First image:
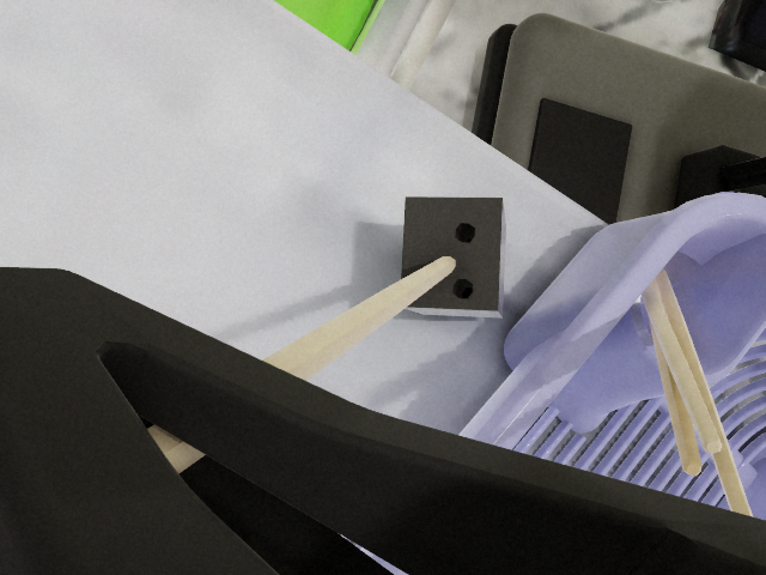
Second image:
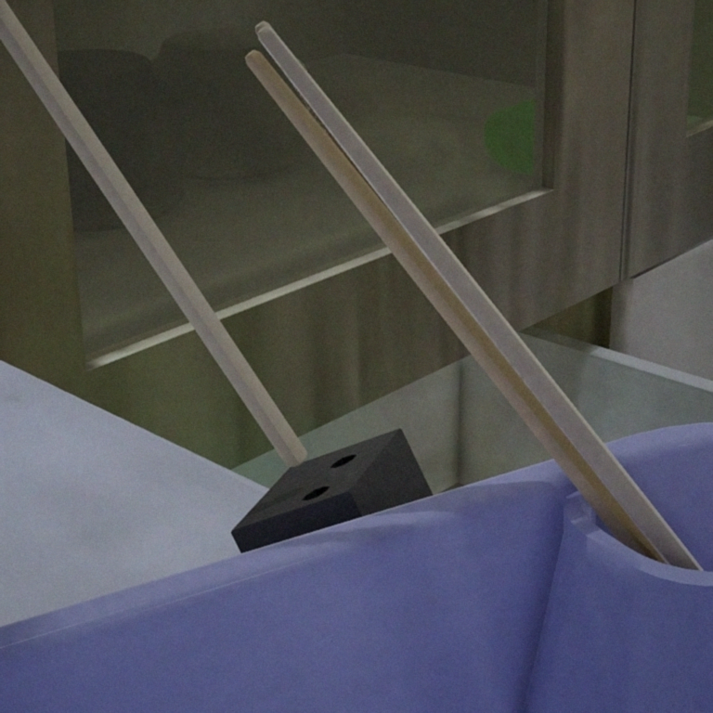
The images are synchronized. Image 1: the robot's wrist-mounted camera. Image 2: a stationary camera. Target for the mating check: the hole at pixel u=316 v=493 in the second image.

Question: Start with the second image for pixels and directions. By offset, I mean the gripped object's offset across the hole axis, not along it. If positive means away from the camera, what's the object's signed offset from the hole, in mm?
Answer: +9.5 mm
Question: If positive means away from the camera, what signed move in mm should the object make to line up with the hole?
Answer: -9.5 mm
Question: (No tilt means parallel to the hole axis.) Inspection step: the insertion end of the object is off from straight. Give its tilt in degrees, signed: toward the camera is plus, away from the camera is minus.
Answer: -10°
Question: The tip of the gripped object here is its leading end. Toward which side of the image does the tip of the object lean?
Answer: Right
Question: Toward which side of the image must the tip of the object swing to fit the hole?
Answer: Left
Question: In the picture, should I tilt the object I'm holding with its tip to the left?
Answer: Yes
